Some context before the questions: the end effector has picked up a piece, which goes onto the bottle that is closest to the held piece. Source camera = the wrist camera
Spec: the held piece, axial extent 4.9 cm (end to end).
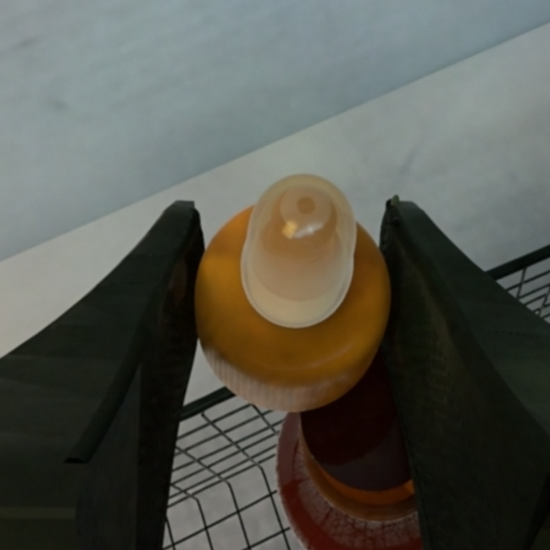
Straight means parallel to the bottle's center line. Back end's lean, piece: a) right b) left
a
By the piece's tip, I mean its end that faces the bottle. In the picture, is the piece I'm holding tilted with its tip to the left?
Yes
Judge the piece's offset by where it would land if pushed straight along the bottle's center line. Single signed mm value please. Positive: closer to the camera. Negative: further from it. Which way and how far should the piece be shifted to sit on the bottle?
17.1
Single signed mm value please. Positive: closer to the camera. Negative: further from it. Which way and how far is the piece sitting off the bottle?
-17.1
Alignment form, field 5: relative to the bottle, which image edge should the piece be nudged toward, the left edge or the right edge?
Right edge
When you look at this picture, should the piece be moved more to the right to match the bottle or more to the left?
right
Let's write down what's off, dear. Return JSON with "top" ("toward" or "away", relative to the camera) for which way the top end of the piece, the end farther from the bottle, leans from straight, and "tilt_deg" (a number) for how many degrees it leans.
{"top": "toward", "tilt_deg": 9.4}
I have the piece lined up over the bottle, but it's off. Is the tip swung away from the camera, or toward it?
Away from the camera.
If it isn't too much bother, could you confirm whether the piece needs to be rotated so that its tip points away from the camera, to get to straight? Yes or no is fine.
No
